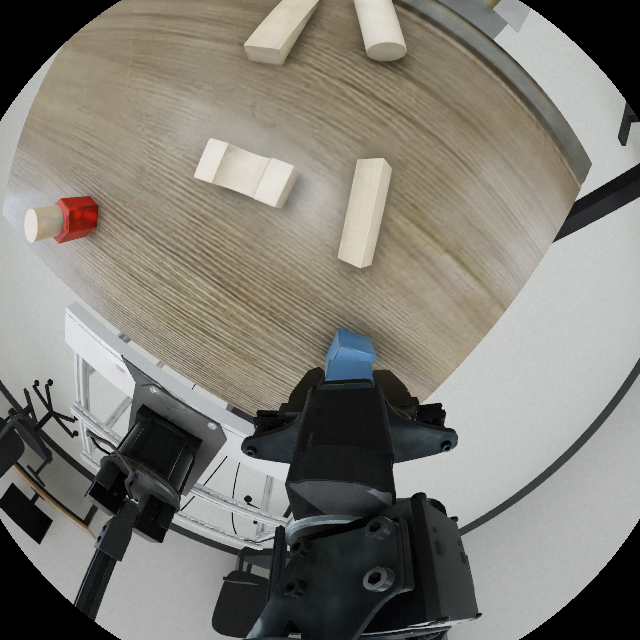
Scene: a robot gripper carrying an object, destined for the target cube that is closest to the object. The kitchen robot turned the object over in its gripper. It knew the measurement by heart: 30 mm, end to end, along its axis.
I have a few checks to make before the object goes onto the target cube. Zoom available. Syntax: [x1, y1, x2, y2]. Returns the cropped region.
[290, 310, 390, 410]
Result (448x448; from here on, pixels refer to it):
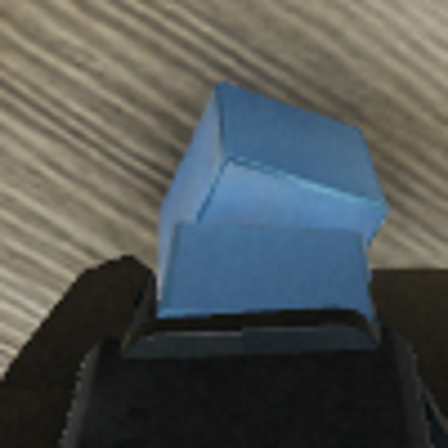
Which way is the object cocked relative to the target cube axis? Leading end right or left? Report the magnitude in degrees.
Right, 3°
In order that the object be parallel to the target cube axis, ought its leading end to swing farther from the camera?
No
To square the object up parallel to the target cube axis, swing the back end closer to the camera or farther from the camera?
Farther
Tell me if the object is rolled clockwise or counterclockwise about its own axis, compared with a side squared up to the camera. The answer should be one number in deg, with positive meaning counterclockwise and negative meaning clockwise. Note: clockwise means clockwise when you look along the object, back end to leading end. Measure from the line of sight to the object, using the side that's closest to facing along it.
-3
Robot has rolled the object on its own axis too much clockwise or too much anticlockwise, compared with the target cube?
anticlockwise
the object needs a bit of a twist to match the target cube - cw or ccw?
cw
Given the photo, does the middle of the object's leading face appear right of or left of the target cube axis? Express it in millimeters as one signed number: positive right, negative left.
-3
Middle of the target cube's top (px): (272, 256)
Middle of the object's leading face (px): (263, 305)
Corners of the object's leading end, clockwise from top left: (172, 218), (365, 227), (348, 386), (167, 377)
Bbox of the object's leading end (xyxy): [167, 218, 365, 386]
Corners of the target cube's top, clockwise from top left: (223, 153), (393, 209), (316, 348), (155, 300)
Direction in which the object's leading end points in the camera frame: [0.10, -0.27, 0.96]
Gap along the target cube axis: 14 mm
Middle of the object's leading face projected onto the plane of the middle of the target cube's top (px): (257, 256)
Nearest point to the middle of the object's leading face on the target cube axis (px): (280, 306)
